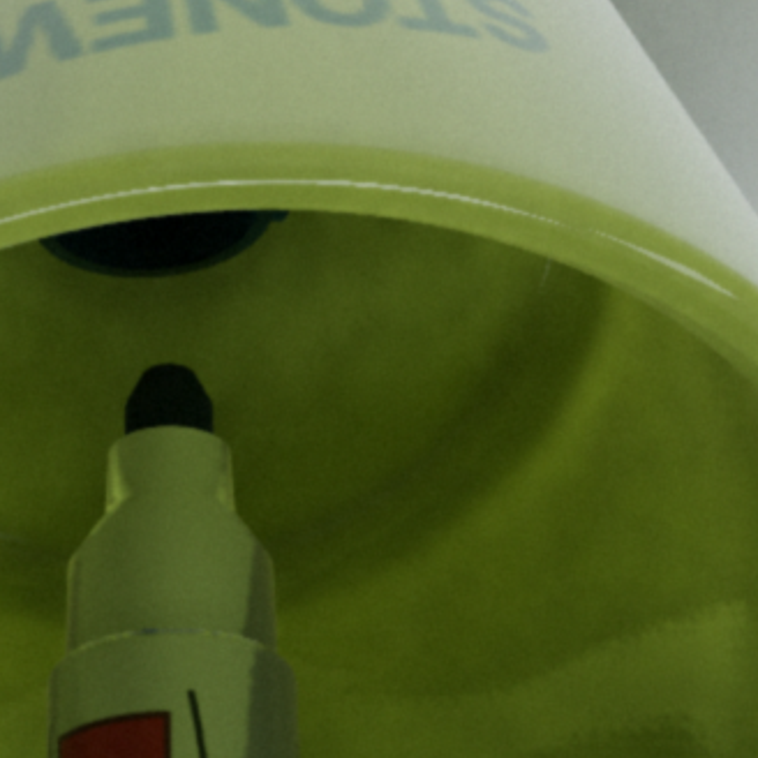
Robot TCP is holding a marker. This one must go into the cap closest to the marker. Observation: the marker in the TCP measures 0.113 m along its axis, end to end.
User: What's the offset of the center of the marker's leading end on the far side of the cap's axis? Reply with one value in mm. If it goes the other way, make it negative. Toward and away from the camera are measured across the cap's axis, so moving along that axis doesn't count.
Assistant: 3
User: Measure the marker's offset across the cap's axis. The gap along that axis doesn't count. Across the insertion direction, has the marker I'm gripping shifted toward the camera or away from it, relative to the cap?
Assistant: It has shifted away from the camera.
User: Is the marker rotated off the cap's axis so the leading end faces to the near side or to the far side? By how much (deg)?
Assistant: 4 deg to the far side
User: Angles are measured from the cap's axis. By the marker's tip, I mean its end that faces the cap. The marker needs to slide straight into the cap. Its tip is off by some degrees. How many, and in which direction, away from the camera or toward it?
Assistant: 4 degrees, away from the camera.
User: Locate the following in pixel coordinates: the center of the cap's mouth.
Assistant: (153, 217)
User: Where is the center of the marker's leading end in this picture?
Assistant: (168, 368)
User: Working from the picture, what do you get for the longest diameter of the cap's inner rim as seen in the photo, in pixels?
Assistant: 207
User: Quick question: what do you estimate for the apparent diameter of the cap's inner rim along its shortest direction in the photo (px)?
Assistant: 108
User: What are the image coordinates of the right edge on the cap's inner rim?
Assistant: (257, 208)
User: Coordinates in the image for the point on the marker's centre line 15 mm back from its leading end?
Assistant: (170, 552)
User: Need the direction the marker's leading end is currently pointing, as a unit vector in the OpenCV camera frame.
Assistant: [-0.02, -0.92, 0.39]
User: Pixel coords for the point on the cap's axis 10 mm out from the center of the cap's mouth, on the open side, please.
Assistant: (163, 338)
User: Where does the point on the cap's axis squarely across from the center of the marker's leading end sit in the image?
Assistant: (163, 346)
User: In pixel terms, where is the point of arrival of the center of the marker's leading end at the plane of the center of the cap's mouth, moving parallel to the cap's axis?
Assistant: (158, 240)
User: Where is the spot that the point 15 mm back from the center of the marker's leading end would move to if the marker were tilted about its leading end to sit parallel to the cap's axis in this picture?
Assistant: (183, 557)
